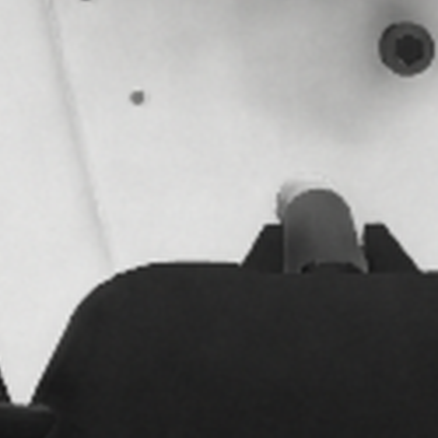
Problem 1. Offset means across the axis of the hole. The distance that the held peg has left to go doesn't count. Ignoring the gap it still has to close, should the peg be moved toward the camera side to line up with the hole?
No
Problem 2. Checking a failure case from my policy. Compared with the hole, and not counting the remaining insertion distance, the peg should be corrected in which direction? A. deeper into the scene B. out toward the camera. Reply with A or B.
A
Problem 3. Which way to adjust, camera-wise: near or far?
Far.
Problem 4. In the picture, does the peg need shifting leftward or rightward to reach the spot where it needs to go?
It needs shifting leftward.
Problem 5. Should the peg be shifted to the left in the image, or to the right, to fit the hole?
It should be shifted to the left.
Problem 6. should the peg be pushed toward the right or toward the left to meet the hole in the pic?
toward the left
